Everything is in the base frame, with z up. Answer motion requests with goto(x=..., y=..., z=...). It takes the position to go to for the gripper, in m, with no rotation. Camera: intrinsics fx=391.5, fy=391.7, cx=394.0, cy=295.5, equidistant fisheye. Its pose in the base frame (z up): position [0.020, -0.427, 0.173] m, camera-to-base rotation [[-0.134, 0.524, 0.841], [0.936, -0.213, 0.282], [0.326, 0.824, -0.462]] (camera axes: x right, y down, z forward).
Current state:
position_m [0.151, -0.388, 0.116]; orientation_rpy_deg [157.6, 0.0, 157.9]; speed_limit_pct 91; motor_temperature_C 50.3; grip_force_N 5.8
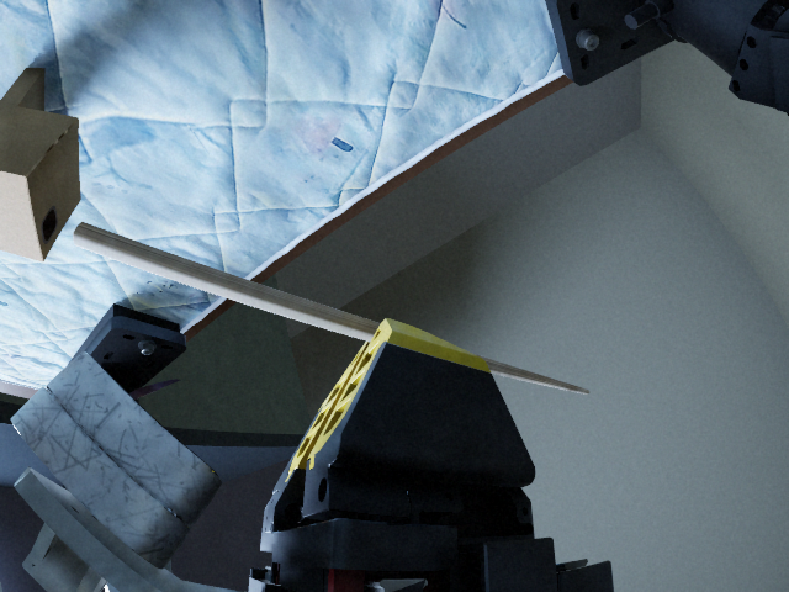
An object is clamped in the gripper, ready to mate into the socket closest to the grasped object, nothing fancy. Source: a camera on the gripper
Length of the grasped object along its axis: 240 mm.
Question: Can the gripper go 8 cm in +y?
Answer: goto(x=0.151, y=-0.308, z=0.116)
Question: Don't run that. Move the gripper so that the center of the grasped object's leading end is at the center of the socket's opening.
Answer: goto(x=0.149, y=-0.401, z=0.109)
